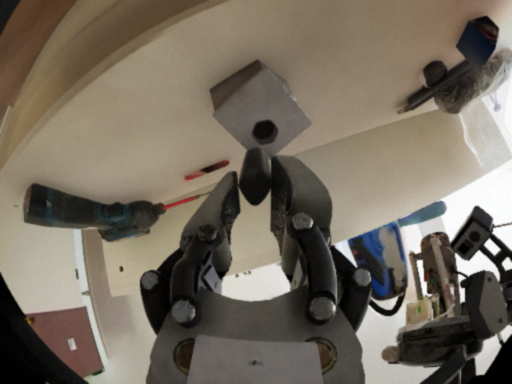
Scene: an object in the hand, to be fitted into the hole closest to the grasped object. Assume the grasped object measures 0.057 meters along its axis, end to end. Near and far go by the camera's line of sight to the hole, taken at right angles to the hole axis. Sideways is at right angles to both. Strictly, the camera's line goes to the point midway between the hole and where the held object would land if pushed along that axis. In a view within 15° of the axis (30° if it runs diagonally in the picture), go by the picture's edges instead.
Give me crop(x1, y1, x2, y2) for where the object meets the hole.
crop(200, 90, 320, 210)
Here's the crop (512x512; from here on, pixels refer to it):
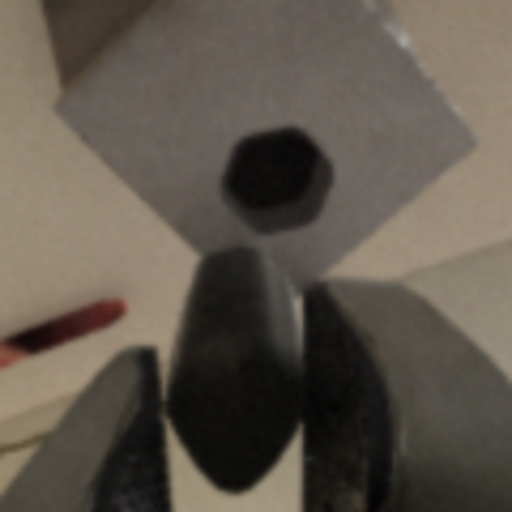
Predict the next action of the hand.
Tilt the object's back end 8.3° right and 6.4° toward the camera, pivoting on its leading end. Move the object 10.7 mm right and 9.2 mm toward the camera. Then guide it straight in.
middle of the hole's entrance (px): (277, 181)
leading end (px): (238, 258)
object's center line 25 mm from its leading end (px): (237, 338)
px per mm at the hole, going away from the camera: 5.7
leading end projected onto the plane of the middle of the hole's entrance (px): (236, 251)
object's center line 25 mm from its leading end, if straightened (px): (254, 315)
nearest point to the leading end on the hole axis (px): (280, 187)
